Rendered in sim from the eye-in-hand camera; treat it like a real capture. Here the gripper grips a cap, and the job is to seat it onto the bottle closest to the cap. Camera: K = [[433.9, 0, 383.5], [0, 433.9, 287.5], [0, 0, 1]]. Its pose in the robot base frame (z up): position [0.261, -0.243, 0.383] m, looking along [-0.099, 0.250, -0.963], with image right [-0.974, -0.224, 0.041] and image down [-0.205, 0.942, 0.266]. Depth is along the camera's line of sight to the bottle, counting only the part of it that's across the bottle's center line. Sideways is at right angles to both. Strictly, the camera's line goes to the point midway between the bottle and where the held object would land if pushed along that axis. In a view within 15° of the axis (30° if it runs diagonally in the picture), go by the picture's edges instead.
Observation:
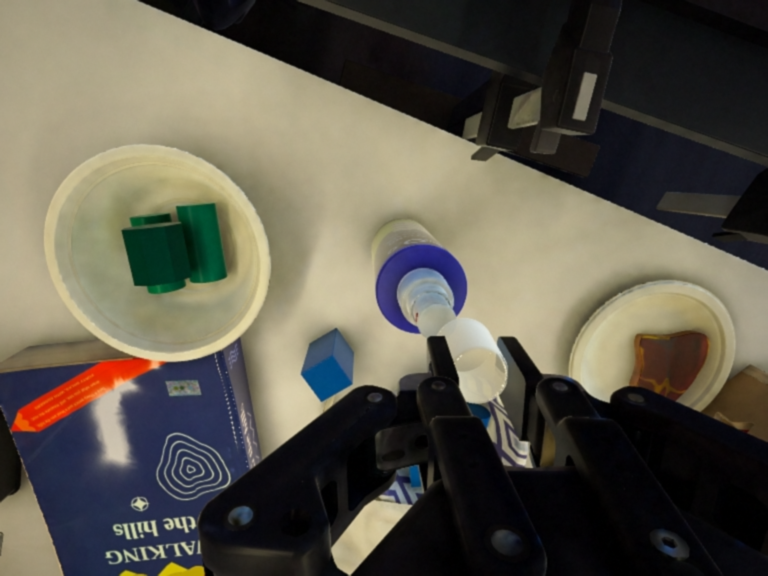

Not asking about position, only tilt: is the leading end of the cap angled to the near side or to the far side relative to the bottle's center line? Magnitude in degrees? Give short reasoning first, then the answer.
If it were straight, the cap would be seen about 26° from end-on
It's seen about 22° from end-on
Its rear end leans 26 - 22 = 4° to the near side, so its leading end points to the far side
=> far side, 4 deg

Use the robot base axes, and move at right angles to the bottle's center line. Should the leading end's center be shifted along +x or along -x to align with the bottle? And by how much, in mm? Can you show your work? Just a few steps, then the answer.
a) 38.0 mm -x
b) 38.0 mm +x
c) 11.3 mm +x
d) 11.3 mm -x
Move right ≈ -5.4 mm, along [-0.76, -0.65, 0.00]
Move to the far side ≈ -11.1 mm, along [-0.65, 0.76, 0.00]
x: -5.4 × -0.76 + -11.1 × -0.65 = 11.3 mm
=> c

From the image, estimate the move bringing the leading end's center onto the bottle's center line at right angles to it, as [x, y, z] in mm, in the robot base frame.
[11.2, -5.0, 0.0]

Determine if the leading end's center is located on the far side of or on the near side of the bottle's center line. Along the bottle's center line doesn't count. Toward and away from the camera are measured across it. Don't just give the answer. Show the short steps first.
Leading end at x=463, y=346, bottle at x=437, y=322
Gap along the axis ≈ 8.6 mm
Pushed straight on, it lands at x=459, y=338
Its miss has a component of 23.4 px to the far side
Scale that way ≈ 2.12 px/mm
Offset = 23.4 / 2.12 = 11.0 mm
=> far side

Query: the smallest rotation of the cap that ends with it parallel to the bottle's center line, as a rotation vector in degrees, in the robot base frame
[-3, -4, 0]

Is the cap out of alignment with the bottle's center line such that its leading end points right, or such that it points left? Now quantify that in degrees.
right, 1 deg

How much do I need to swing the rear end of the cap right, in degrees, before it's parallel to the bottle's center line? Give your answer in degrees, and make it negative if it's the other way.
1
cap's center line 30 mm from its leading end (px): x=477, y=374
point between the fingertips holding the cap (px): x=469, y=357
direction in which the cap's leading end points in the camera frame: [0.01, -0.20, 0.98]
